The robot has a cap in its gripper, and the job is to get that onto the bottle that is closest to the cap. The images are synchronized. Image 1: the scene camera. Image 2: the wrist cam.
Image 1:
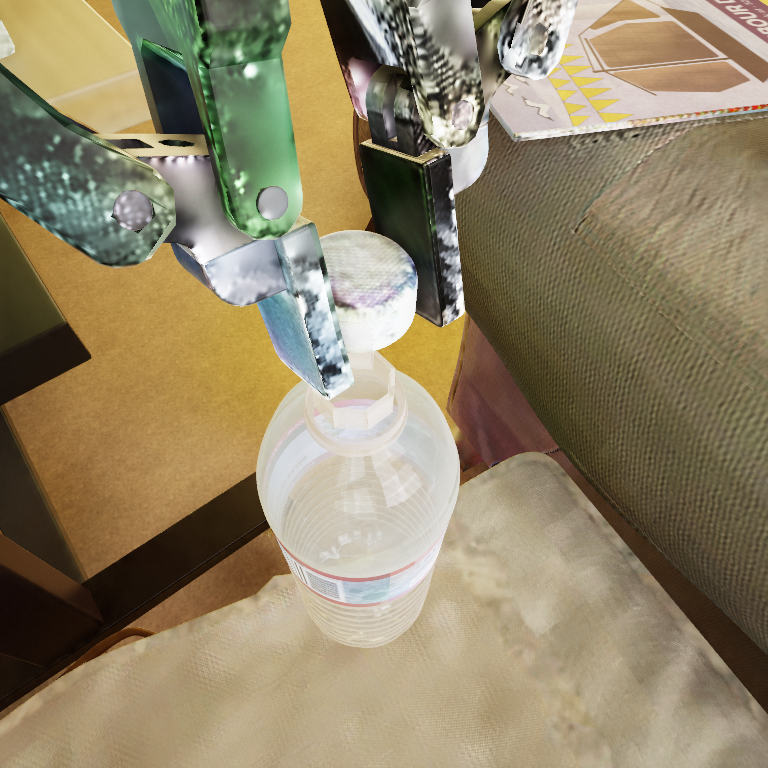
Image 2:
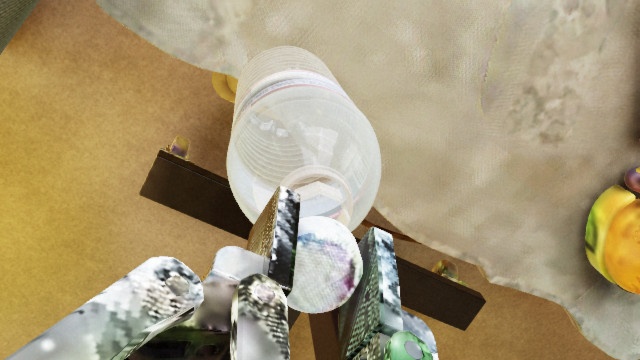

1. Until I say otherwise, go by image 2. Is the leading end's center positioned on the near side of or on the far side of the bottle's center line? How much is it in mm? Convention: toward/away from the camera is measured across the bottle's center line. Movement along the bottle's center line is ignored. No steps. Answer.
0.2 mm to the far side
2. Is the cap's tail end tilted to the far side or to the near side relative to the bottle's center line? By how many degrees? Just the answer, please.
1.5° to the near side
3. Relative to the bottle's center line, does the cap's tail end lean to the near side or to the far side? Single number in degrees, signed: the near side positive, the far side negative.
1.5
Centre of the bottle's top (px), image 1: (354, 379)
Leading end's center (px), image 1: (354, 305)
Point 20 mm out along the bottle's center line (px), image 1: (351, 327)
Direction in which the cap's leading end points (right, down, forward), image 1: [-0.04, 0.55, 0.83]
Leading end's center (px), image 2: (313, 257)
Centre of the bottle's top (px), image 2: (318, 219)
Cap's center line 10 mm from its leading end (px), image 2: (317, 274)
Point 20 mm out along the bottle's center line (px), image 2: (326, 248)
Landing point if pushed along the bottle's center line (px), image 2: (306, 223)
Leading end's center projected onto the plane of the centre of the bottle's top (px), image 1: (357, 365)
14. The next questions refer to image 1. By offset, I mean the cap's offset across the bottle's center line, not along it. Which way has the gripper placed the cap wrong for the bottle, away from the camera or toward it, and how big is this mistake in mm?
Away from the camera, 4.2 mm.
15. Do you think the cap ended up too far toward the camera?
No
